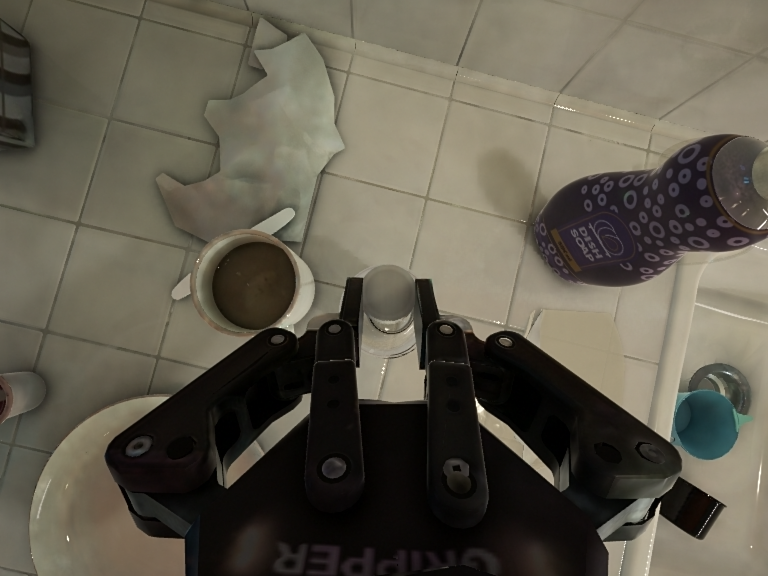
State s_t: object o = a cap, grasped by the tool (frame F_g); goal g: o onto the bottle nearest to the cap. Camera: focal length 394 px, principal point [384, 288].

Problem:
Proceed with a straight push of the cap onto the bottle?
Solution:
No. Tilt the cap's rear end 6 degrees toward the bottom of the picture, pivoting on its leading end. Move the cap 4.0 mm right and 6.3 mm toward the bottom of the picture. Then push it straight on.
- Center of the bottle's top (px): [391, 310]
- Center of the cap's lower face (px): [387, 296]
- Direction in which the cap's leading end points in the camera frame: [-0.03, 0.17, 0.99]
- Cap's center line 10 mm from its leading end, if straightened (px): [388, 295]
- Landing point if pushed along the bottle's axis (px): [384, 298]
